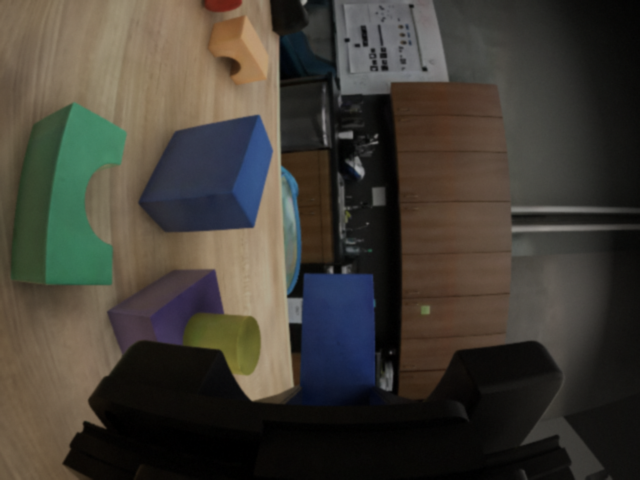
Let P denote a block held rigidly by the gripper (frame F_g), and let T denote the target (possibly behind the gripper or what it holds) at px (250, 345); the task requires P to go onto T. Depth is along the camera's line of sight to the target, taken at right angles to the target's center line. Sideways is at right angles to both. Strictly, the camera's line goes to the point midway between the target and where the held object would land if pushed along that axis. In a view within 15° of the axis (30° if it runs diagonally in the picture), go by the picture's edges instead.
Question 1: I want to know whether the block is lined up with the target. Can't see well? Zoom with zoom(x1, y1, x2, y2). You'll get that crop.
zoom(220, 250, 420, 450)
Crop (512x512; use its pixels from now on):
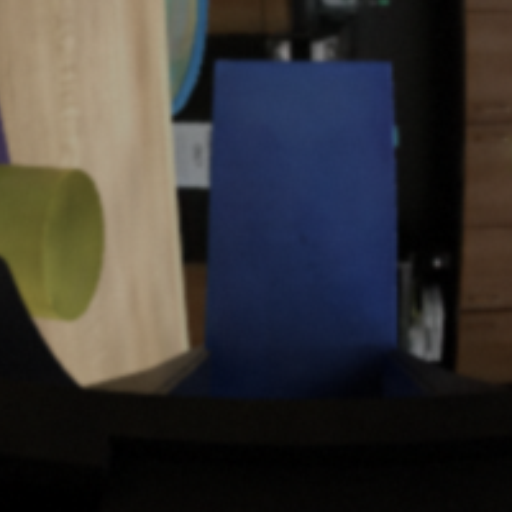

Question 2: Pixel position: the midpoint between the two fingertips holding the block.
[293, 360]

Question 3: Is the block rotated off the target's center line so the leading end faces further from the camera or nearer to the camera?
Nearer

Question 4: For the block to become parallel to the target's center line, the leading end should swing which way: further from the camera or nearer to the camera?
Further

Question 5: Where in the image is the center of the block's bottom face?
[223, 254]

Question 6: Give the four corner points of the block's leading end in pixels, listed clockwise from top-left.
[212, 55], [238, 132], [232, 389], [200, 438]

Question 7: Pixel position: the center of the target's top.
[77, 245]

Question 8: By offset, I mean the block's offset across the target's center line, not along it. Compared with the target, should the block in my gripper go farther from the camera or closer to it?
It should go closer to the camera.

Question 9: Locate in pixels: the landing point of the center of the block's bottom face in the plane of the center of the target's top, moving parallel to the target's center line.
[84, 245]

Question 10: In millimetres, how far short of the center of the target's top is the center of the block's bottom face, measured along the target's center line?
36 mm
